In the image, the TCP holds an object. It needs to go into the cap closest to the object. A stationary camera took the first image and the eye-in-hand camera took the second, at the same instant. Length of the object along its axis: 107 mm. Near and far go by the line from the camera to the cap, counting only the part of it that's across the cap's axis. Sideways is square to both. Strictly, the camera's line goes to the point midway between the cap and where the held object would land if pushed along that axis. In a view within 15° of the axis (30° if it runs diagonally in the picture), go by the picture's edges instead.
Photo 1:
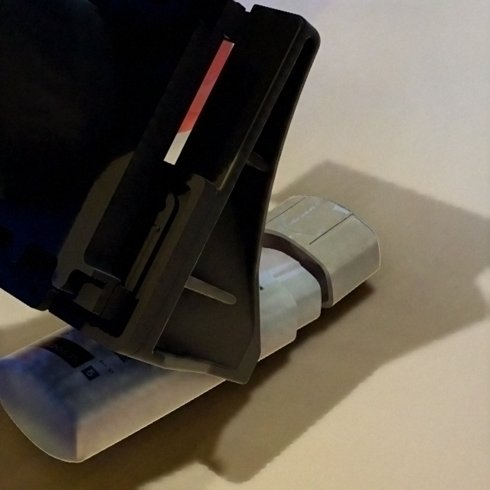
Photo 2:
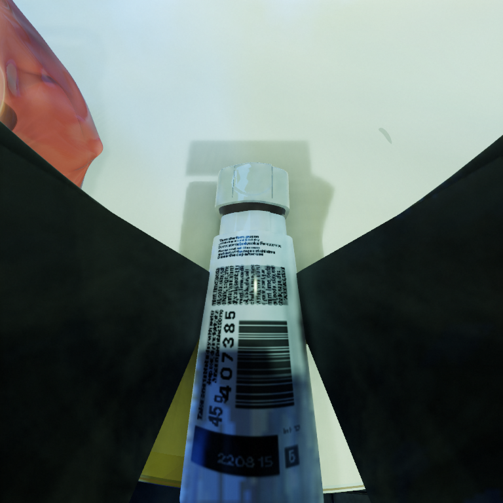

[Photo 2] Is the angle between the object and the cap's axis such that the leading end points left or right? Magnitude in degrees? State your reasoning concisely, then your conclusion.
Leading end at (253, 223)
50 mm back along its center line: (252, 305)
If it were straight, that would be at (251, 306)
The difference has a component of 1.5 px right
At about 1.91 px/mm, that's 1.5 / 1.91 = 0.8 mm
Its rear end leans asin(0.8 / 50) = 1° that way, so its leading end points left
Answer: 1° left
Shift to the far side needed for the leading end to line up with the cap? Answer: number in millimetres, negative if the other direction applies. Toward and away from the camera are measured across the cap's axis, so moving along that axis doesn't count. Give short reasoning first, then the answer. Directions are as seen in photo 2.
Photo 2: leading end at (253, 223), cap at (252, 214)
Photo 1: leading end at (280, 281), cap at (286, 266)
Let g be the gap along the axis, d the offset away from photo 2's camera, and s the offset to the right in photo 2
s ≈ 0.6 mm
In photo 2 it looks 5.8 mm out along the axis: 0.87 g + 0.5 d = 5.8
In photo 1 it looks 2.9 mm across the axis (down is positive): 0.71 d + 0.71 s = 2.9
Solving: g = 4.7 mm, d = 3.5 mm
Answer: -3.5
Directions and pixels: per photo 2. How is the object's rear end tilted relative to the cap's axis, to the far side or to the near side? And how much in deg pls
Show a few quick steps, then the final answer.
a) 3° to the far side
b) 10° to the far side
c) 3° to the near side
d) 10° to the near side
If it were straight, the object would be seen about 63° from end-on
It's seen about 53° from end-on
Its rear end leans 63 - 53 = 10° to the near side, so its leading end points to the far side
Answer: d
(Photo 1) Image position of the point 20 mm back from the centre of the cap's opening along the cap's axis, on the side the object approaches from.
(247, 295)
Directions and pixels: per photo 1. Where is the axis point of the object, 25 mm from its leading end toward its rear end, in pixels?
(230, 307)
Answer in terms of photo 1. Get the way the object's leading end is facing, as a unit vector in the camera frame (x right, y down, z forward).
[0.71, -0.34, 0.62]
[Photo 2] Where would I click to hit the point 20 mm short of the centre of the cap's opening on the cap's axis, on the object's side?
(251, 244)
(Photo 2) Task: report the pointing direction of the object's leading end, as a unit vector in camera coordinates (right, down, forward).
[0.01, -0.89, 0.45]
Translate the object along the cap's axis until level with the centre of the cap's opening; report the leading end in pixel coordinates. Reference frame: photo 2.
(253, 217)
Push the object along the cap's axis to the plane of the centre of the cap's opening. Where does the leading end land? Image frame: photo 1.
(288, 275)
